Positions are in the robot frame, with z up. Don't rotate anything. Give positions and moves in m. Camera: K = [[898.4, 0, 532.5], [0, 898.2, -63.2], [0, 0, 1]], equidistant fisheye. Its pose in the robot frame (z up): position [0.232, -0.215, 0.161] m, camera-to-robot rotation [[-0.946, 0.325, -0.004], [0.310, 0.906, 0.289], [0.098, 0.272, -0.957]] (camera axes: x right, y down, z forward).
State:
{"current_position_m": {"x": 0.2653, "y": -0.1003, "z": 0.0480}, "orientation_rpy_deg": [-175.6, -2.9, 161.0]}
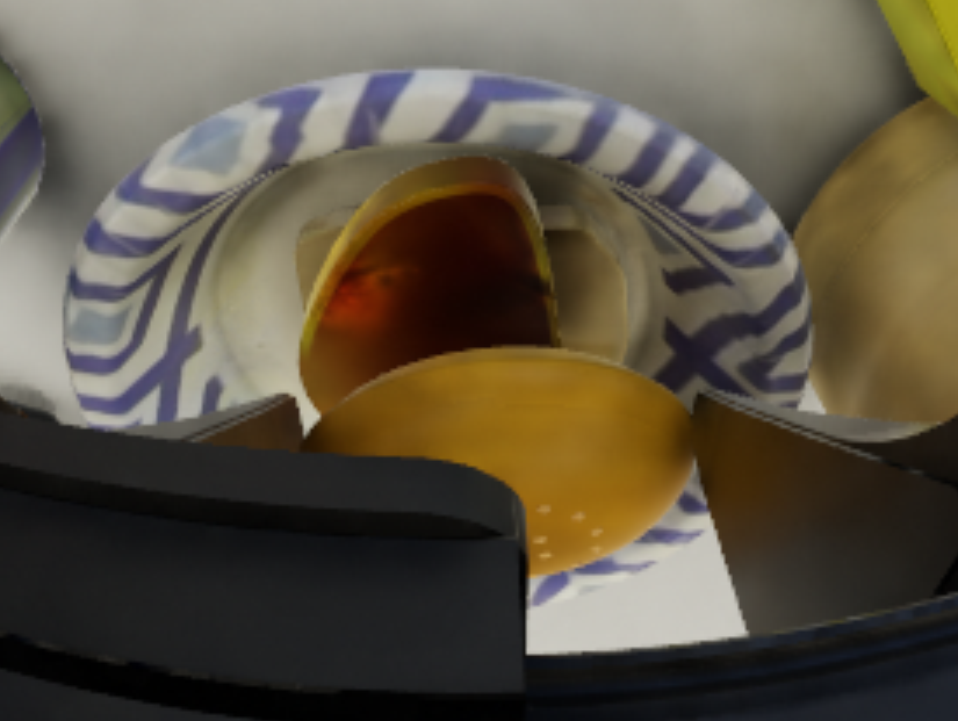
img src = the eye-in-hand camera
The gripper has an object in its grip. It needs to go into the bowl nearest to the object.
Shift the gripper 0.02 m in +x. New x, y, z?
{"x": 0.2853, "y": -0.1003, "z": 0.0480}
